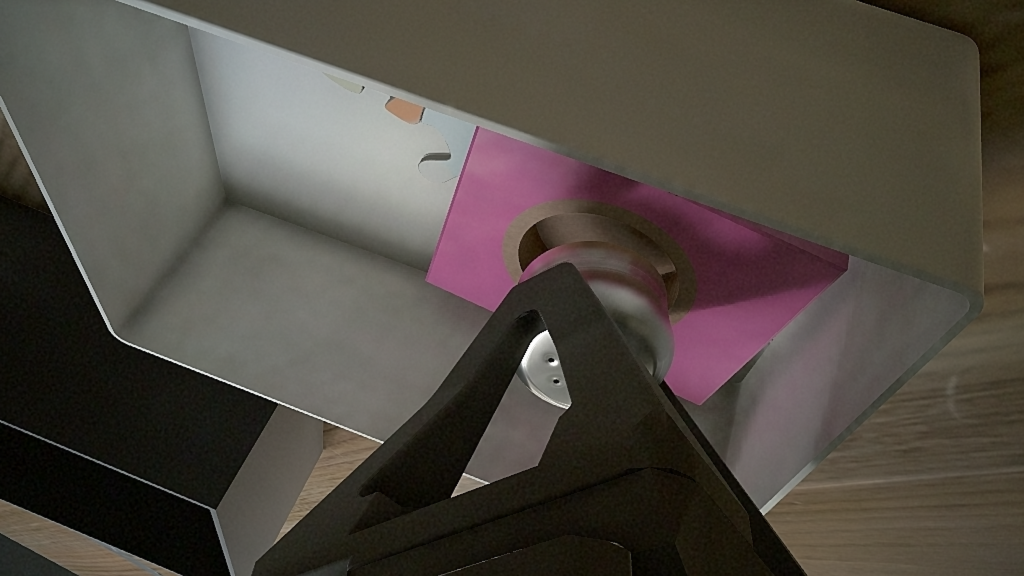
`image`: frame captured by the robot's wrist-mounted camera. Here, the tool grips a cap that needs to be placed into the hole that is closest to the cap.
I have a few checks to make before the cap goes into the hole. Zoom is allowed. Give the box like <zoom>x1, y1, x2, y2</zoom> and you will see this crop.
<zoom>440, 110, 750, 420</zoom>
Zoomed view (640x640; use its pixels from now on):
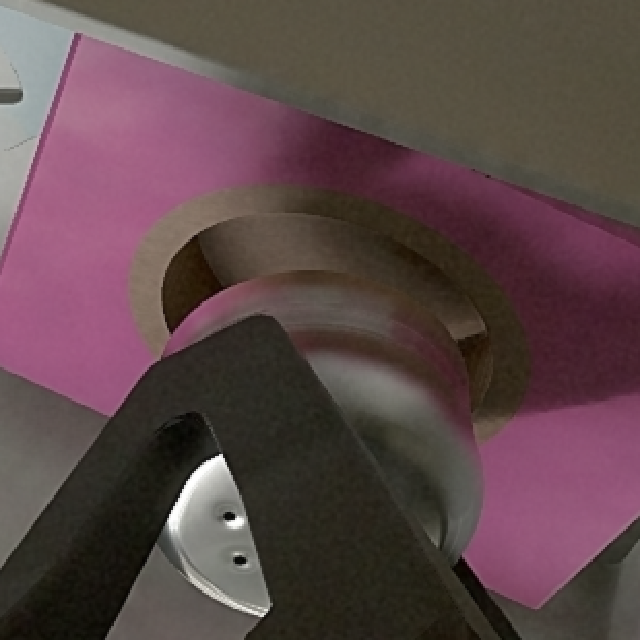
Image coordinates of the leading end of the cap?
[311, 394]
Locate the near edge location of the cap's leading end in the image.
[345, 271]
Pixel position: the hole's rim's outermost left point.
[162, 281]
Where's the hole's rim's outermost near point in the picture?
[361, 226]
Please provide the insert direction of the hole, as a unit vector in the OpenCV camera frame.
[0.32, -0.74, 0.59]
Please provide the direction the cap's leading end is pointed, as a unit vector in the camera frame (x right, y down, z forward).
[0.08, -0.64, 0.77]
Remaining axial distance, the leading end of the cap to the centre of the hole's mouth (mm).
7 mm
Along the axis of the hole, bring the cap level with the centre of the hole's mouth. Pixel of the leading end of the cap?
[327, 348]
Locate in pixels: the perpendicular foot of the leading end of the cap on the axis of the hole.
[306, 383]
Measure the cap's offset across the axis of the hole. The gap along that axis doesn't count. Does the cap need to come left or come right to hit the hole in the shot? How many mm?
Left, 1 mm
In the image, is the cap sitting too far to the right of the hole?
Yes
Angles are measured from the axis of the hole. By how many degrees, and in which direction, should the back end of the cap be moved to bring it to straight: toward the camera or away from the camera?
14°, away from the camera
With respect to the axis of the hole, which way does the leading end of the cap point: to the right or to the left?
left
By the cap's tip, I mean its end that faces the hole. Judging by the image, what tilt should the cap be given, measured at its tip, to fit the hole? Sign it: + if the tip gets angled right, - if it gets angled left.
12°
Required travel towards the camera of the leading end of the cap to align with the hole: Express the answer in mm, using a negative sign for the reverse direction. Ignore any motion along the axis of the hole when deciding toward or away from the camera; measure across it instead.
2
